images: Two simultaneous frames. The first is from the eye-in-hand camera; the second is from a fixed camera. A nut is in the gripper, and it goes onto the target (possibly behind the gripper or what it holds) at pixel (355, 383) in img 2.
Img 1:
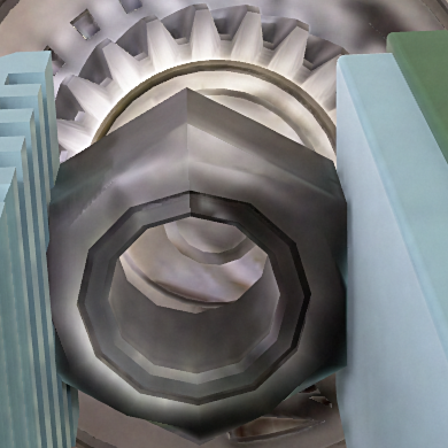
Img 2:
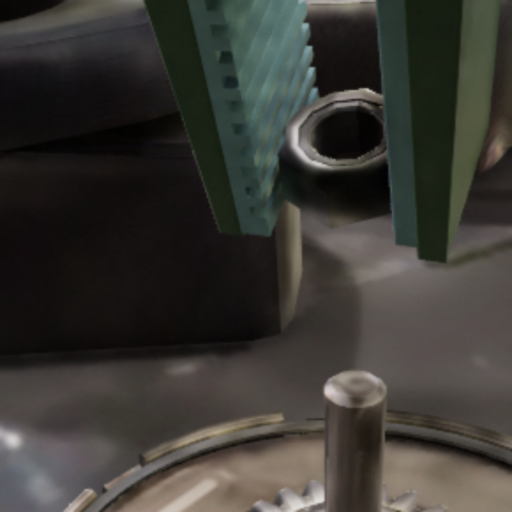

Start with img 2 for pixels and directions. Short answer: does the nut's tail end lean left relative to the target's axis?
yes
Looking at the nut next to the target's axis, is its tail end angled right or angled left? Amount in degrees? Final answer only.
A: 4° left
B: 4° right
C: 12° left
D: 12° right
A
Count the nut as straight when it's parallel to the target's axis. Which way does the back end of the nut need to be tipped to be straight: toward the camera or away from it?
The back end needs to be tipped away from the camera.
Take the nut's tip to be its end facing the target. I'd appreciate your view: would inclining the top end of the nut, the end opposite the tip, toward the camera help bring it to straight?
No
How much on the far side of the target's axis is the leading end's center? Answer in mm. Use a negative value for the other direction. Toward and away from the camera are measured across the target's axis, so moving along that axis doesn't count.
0.3
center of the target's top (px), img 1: (214, 213)
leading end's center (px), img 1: (192, 242)
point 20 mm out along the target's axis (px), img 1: (213, 227)
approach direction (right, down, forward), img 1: [0.08, -0.01, 1.00]
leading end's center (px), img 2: (350, 176)
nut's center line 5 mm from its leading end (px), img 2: (348, 150)
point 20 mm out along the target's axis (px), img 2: (357, 273)
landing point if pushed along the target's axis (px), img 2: (347, 382)
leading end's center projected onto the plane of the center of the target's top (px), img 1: (200, 214)
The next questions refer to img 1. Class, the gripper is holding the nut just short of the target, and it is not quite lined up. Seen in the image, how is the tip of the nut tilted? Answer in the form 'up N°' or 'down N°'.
up 18°
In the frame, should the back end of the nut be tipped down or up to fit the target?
up
